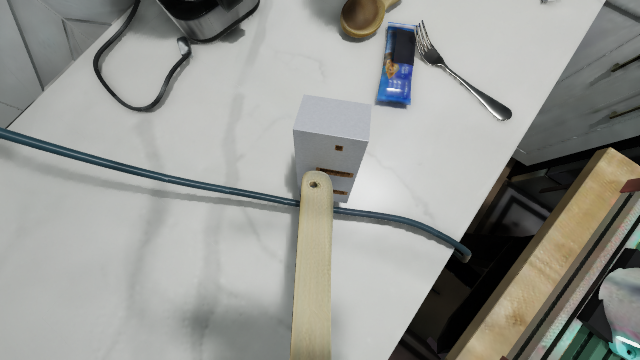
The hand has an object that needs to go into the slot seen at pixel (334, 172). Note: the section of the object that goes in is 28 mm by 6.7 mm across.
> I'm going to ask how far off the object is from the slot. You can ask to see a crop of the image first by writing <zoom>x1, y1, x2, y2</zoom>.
<zoom>250, 140, 370, 260</zoom>
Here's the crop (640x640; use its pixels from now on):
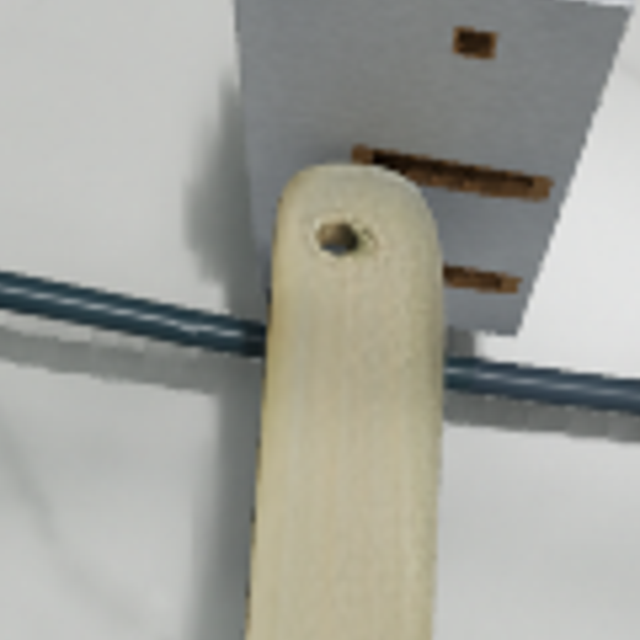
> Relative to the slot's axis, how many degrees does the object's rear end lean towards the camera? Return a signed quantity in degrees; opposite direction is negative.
11
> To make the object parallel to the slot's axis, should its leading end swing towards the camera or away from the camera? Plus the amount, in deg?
towards, 11 degrees
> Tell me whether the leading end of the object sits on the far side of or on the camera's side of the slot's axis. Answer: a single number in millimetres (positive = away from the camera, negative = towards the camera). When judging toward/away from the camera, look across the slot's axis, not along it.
1.7
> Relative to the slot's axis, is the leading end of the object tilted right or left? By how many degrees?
left, 9 degrees
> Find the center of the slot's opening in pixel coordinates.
[449, 175]
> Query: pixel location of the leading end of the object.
[356, 173]
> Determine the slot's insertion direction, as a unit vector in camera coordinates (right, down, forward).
[0.17, -0.84, 0.52]
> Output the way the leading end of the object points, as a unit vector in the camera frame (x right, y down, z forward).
[0.00, -0.74, 0.67]
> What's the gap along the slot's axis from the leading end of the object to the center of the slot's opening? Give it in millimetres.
2.1 mm
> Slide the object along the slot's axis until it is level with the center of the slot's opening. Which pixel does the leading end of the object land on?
[358, 163]
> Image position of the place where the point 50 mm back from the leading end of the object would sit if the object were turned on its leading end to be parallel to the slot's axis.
[298, 439]
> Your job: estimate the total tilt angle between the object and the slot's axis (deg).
14 degrees
